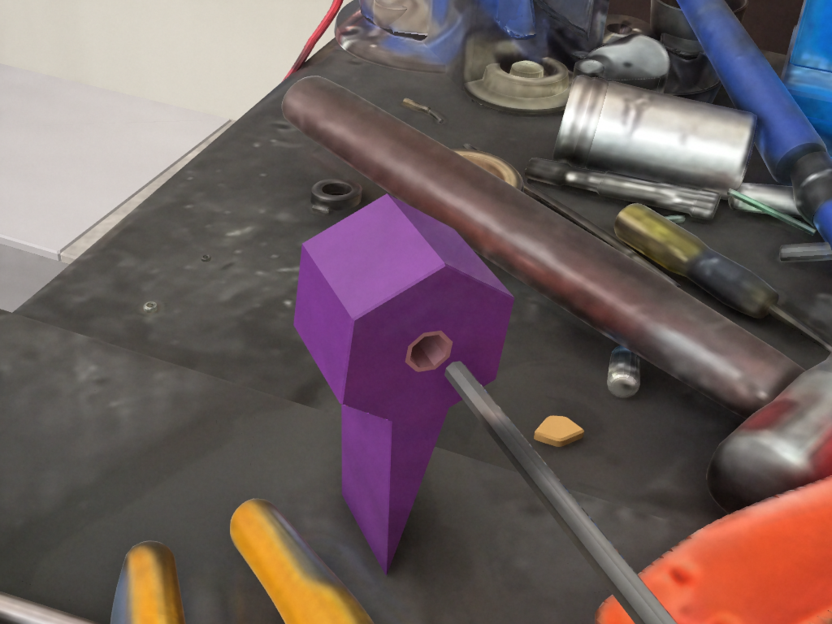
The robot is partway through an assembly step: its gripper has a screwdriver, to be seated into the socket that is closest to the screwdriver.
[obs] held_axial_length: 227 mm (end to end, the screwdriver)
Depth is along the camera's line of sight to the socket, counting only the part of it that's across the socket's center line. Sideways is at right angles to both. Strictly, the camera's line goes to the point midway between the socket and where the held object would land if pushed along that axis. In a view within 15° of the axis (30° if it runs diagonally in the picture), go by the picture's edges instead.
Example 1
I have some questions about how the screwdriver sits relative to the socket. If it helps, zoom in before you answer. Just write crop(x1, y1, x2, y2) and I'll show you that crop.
crop(360, 280, 540, 460)
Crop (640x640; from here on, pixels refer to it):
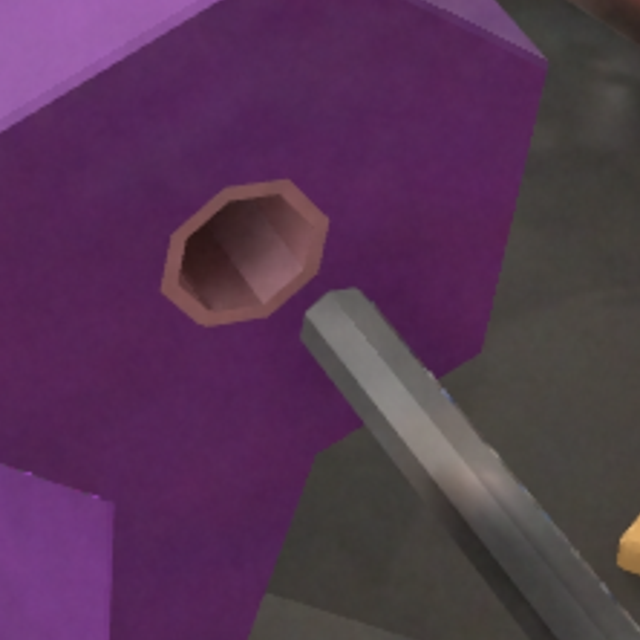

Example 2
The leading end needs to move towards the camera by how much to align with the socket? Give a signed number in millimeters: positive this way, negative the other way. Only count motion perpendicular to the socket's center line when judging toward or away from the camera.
-0.6

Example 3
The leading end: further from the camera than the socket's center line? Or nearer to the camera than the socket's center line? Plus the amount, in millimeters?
0.6 mm nearer

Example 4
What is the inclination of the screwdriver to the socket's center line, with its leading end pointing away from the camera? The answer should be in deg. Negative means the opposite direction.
0

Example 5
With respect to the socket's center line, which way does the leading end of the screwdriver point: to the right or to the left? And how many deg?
2 deg left

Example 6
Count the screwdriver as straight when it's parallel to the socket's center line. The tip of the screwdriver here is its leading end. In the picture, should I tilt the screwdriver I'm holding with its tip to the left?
No
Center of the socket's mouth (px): (245, 254)
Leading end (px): (333, 316)
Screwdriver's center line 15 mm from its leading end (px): (448, 459)
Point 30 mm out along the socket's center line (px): (460, 550)
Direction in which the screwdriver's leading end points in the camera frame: [-0.43, -0.53, 0.73]
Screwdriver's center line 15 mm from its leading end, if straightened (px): (443, 465)
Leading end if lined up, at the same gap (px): (309, 342)
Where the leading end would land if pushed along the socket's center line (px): (269, 229)
